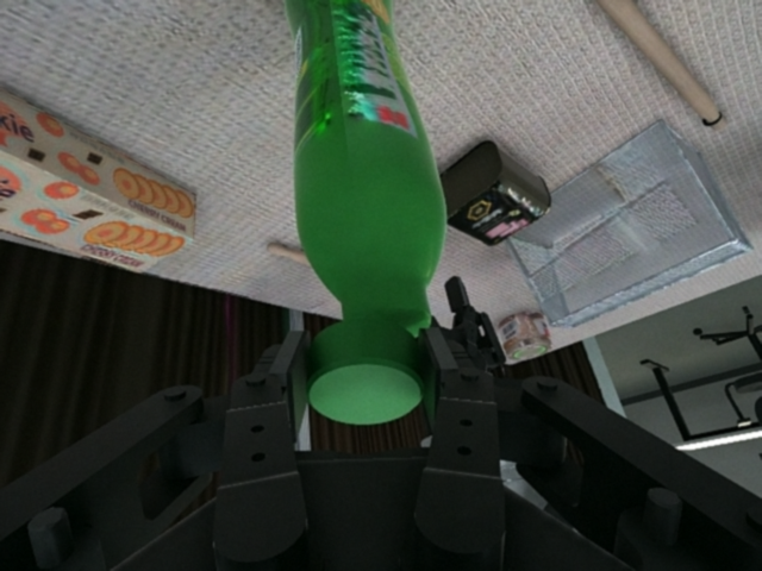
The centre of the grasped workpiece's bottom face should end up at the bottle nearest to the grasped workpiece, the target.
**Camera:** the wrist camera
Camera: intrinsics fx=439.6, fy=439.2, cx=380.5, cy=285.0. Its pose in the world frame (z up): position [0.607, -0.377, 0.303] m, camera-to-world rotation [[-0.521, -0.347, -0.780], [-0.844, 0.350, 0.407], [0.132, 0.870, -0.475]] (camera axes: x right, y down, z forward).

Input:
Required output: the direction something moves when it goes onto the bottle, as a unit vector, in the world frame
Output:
[0.00, 0.00, -1.00]
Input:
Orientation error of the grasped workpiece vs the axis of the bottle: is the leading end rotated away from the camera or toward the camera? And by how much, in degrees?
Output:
17° away
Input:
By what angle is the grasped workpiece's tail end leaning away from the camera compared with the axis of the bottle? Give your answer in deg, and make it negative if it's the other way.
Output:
-17
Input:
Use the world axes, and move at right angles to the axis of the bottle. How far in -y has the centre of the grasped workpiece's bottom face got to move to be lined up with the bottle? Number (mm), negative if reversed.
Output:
+6.9
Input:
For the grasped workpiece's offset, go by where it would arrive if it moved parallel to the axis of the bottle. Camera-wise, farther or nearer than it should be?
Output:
Nearer
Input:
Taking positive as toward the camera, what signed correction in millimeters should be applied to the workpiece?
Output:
-3.9 mm
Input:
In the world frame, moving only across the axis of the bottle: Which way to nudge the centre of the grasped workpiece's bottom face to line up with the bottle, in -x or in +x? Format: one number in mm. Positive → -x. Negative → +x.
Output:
+8.3
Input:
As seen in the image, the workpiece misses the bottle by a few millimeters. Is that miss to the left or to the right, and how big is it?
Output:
To the left, 10.1 mm
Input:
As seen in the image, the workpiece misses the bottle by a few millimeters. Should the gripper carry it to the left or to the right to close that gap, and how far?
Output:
To the right, 10.1 mm
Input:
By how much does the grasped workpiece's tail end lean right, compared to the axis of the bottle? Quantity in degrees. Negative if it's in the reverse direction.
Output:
-5
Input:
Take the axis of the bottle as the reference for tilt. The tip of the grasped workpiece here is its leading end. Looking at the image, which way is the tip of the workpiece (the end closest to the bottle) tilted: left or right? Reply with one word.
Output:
right
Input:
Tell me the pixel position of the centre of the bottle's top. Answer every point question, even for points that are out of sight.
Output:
(388, 329)
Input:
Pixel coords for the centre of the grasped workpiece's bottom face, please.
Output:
(364, 354)
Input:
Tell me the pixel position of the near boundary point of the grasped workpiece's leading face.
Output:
(359, 318)
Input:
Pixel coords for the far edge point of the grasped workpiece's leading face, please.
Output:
(368, 385)
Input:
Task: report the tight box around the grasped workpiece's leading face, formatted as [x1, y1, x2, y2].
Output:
[309, 318, 419, 385]
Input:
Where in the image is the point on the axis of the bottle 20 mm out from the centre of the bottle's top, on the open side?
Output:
(396, 380)
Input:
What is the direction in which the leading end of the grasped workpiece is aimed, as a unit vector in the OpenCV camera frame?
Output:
[-0.03, -0.70, 0.72]
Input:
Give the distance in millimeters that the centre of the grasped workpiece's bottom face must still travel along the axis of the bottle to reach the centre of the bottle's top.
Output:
10.0 mm
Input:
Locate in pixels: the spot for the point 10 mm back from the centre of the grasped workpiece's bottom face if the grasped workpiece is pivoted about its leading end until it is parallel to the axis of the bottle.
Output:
(367, 381)
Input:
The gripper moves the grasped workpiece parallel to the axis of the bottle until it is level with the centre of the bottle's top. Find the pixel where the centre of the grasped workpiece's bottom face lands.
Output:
(361, 329)
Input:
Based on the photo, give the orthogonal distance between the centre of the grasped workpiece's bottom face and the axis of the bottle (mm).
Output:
10.8
